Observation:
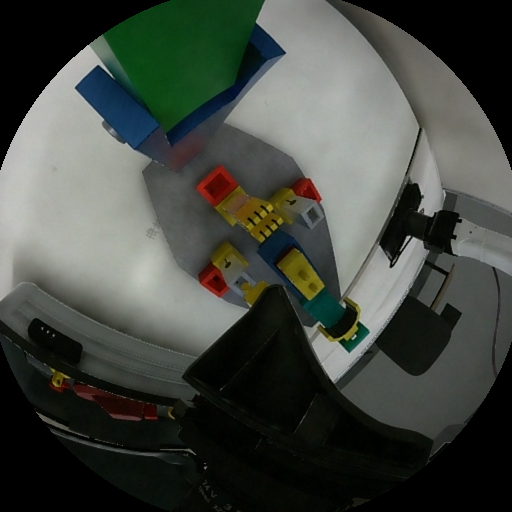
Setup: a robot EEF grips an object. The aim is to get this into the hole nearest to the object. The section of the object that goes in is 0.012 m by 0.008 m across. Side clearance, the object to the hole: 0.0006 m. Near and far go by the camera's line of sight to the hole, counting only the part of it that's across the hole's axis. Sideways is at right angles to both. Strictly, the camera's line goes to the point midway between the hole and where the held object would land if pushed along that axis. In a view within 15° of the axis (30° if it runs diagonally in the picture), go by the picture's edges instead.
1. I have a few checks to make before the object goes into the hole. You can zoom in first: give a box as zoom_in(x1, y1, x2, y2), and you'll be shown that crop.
zoom_in(190, 240, 290, 340)
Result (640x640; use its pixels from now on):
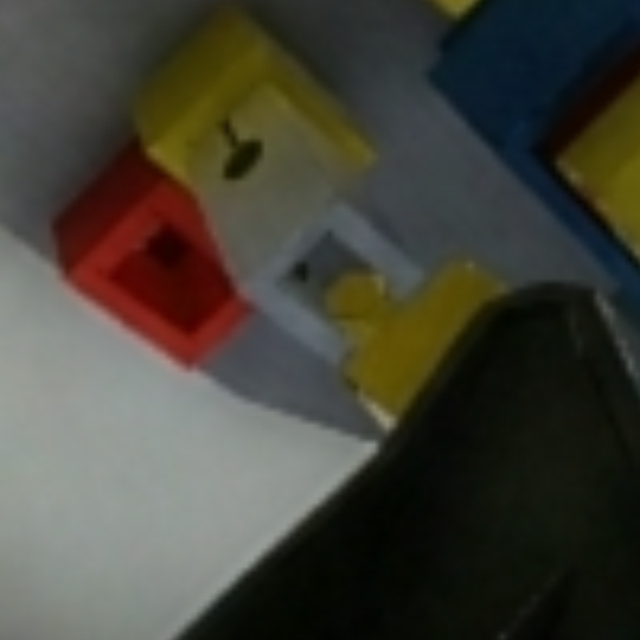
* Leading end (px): [358, 309]
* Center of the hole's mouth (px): [335, 284]
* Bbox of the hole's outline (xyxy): [278, 234, 390, 332]
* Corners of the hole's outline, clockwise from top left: [278, 282], [329, 234], [390, 286], [341, 332]
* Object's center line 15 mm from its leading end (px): [418, 353]
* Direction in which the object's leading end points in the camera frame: [-0.55, -0.24, 0.80]
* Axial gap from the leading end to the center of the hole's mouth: 14.4 mm
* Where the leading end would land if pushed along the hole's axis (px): [327, 257]
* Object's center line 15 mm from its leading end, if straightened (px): [395, 372]
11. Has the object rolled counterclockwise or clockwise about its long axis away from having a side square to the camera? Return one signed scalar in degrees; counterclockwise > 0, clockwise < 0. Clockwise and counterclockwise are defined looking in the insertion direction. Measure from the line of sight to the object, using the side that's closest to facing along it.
-13
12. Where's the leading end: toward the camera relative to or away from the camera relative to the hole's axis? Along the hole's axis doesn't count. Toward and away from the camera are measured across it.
Toward
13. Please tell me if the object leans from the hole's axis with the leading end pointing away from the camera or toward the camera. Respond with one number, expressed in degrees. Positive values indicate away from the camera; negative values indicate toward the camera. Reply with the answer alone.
2
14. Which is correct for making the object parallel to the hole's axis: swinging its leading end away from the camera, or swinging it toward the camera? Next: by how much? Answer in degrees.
Toward, 2°
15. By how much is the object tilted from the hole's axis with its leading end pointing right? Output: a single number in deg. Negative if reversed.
-15
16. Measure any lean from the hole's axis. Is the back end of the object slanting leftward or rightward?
It slants rightward.
